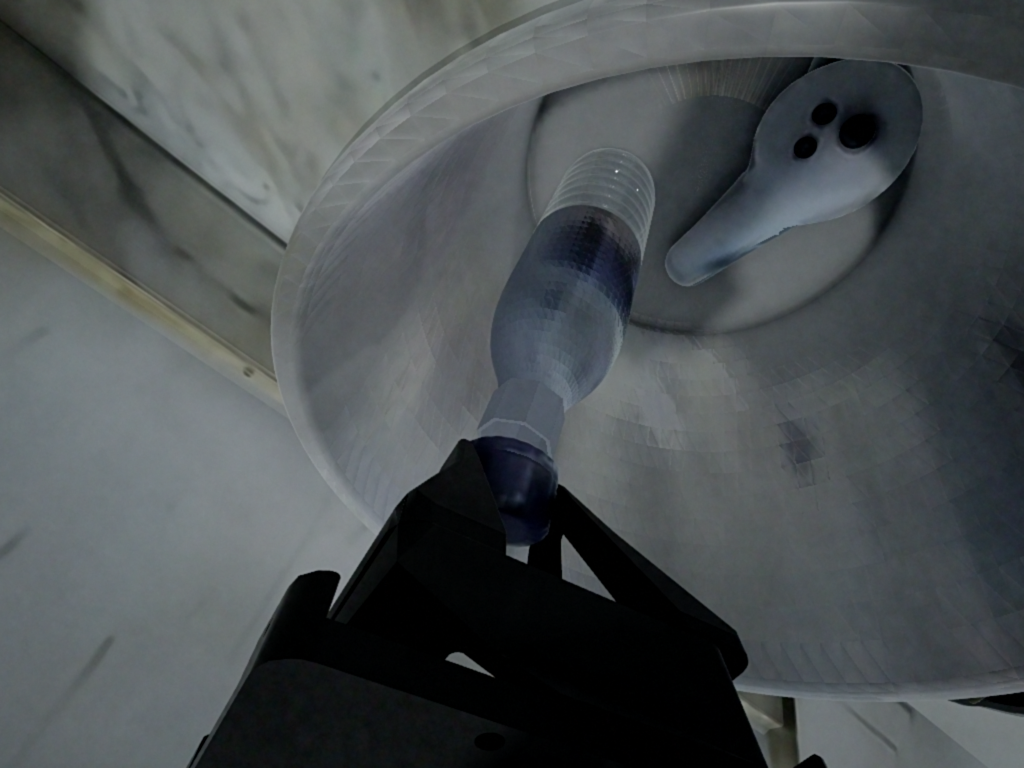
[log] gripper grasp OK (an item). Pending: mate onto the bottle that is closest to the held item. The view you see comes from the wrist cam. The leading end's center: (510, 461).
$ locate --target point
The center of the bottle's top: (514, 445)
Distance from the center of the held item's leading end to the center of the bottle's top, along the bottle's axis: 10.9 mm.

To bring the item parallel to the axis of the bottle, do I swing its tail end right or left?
left

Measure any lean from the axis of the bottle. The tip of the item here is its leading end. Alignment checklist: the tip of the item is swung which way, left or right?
left

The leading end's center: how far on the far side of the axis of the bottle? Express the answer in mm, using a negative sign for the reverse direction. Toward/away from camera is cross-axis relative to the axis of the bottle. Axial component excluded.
-5.5

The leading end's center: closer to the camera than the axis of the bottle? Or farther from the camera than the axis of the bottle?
closer

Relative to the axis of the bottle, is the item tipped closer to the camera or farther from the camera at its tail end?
farther

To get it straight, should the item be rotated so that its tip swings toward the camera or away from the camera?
Away from the camera

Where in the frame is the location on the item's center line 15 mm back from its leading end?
(499, 500)

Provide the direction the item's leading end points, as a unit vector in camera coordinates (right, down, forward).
[0.22, -0.75, 0.62]

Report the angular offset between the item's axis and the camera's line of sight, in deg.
60°

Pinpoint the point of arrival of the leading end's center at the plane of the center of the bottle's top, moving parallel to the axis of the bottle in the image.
(518, 437)

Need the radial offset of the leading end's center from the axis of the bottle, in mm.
5.5 mm
